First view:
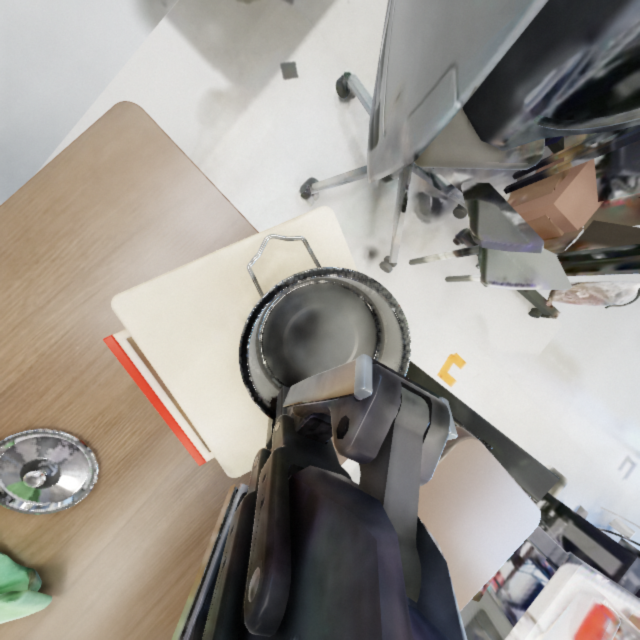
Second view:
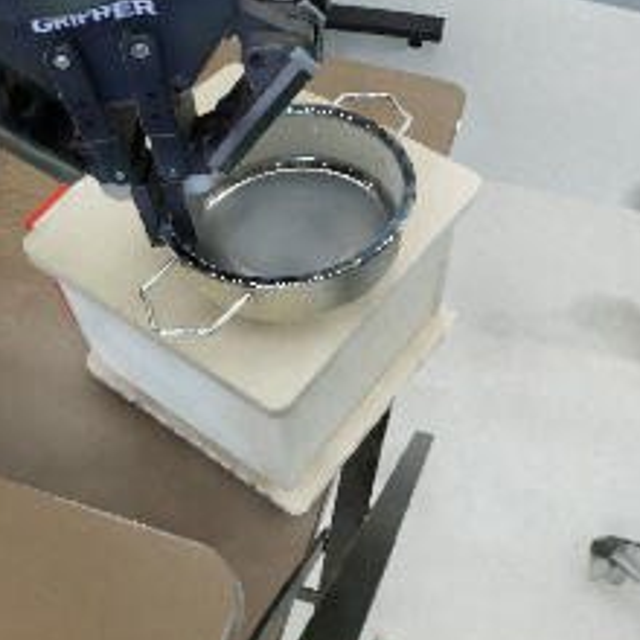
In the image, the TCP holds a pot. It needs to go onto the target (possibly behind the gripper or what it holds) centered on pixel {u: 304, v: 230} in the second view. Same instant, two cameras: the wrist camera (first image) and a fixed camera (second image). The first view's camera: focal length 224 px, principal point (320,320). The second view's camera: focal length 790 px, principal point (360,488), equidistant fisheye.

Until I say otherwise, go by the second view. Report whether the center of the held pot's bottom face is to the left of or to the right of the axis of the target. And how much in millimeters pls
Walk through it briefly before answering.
Leading end at (292,237), target at (304,230)
Gap along the axis ≈ 3.1 mm
Pushed straight on, it lands at (292,242)
Its miss has a component of 12.7 px to the left
Scale that way ≈ 2.43 px/mm
Offset = 12.7 / 2.43 = 5.2 mm
So: left, 5.2 mm

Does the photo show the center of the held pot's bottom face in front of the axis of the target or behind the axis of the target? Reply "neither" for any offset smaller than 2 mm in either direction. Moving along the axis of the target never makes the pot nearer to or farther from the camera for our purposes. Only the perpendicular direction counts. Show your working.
The second view: leading end at (292,237), target at (304,230)
The first view: leading end at (321,341), target at (316,330)
Let g be the gap along the axis, d the offset away from the second view's camera, and s the offset to the right in the second view
s ≈ -5.2 mm
In the second view it looks -2.4 mm out along the axis: 0.65 g + 0.76 d + 0.01 s = -2.4
In the first view it looks 7.9 mm out along the axis: 0.26 g - 0.89 d - 0.38 s = 7.9
Solving: g = 3.1 mm, d = -5.7 mm
So: in front

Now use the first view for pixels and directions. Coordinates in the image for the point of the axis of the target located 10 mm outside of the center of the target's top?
(319,333)

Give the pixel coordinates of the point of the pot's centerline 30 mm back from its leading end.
(329,356)

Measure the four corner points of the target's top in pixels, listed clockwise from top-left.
(198,258), (330,200), (406,386), (304,444)

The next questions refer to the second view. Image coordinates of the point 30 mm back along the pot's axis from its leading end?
(284,186)

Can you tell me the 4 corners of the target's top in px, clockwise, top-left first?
(102,301), (324,96), (490,177), (280,418)

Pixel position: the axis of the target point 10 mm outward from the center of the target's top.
(303,215)

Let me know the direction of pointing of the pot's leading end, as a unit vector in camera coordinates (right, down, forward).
[0.03, 0.39, 0.92]

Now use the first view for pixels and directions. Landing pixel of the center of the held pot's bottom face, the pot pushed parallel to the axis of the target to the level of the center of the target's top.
(320,340)
